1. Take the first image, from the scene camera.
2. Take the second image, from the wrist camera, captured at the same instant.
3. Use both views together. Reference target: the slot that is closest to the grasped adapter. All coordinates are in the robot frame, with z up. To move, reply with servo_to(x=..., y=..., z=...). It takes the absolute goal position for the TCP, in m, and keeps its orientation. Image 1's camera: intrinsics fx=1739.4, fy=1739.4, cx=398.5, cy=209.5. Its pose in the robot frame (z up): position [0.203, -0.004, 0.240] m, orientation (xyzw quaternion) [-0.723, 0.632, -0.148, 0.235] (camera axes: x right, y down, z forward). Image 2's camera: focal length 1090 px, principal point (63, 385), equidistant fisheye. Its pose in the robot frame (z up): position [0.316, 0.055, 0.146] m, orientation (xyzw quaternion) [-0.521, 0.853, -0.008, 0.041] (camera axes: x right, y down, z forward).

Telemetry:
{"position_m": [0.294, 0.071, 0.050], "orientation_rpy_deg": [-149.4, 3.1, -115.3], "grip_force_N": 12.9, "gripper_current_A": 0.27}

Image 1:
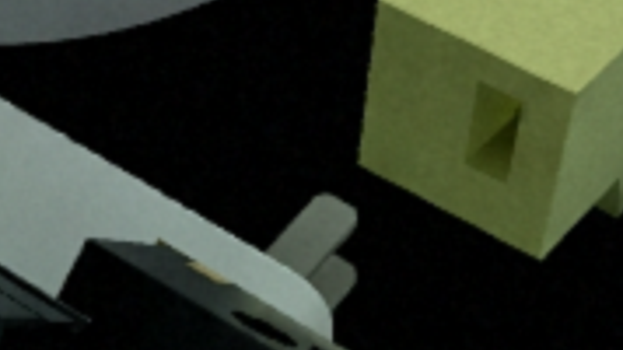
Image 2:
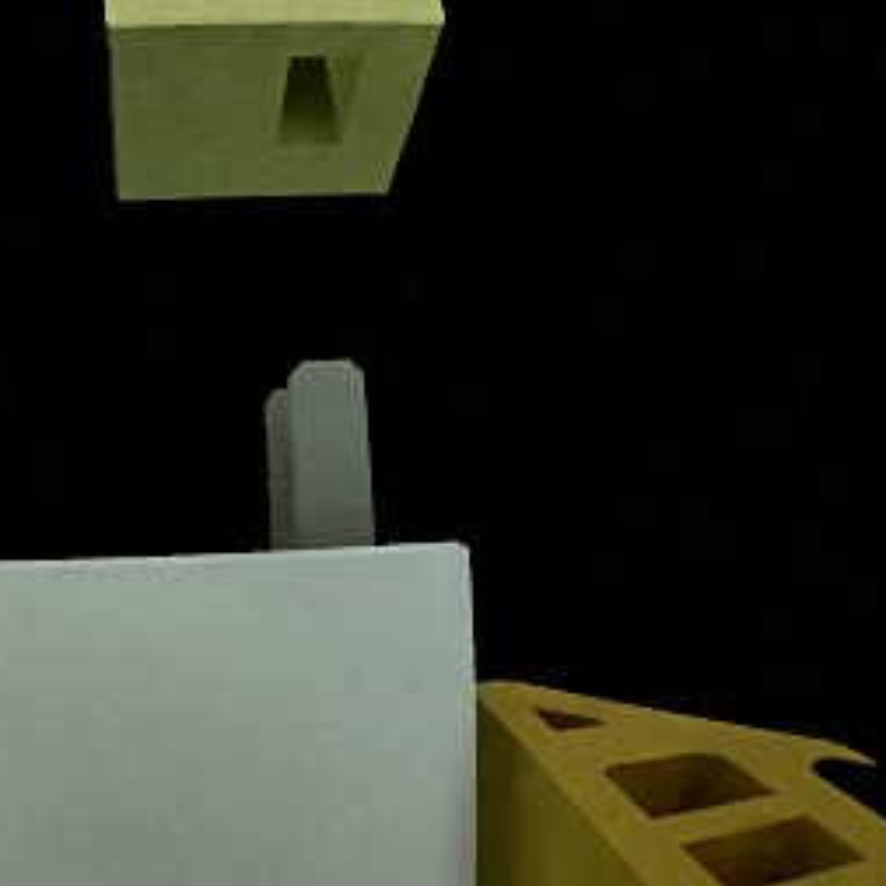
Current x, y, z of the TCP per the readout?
[0.294, 0.071, 0.050]
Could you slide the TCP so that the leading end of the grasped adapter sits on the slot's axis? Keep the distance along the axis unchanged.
servo_to(x=0.292, y=0.067, z=0.050)
